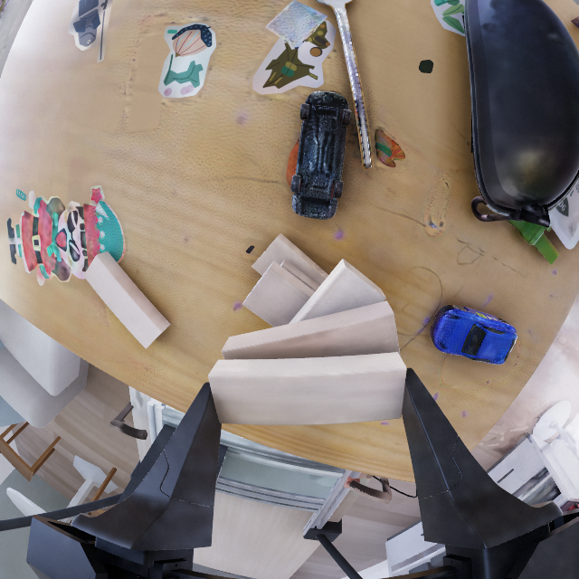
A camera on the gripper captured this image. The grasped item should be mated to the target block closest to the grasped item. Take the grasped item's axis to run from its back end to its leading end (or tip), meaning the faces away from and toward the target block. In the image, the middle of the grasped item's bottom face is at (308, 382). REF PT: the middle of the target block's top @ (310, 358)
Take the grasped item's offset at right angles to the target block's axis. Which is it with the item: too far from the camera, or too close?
Too far from the camera, 8.9 mm.
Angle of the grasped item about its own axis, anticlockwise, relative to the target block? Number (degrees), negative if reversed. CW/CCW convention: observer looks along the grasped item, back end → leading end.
-11
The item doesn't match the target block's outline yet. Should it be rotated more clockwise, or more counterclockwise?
It should be rotated more counterclockwise.
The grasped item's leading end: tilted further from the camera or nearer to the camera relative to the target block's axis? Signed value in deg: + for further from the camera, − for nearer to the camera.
+4
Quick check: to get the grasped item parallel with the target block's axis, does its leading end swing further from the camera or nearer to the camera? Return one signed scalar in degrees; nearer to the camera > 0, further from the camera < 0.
+4
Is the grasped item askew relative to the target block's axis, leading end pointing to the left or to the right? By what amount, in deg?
left, 1°
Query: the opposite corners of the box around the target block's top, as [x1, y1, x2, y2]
[219, 311, 401, 394]
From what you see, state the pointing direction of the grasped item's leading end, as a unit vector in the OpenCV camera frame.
[0.08, -0.24, 0.97]
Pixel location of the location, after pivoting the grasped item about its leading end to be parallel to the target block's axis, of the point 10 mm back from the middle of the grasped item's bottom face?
(307, 397)
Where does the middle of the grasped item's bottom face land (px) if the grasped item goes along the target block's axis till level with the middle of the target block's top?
(308, 375)
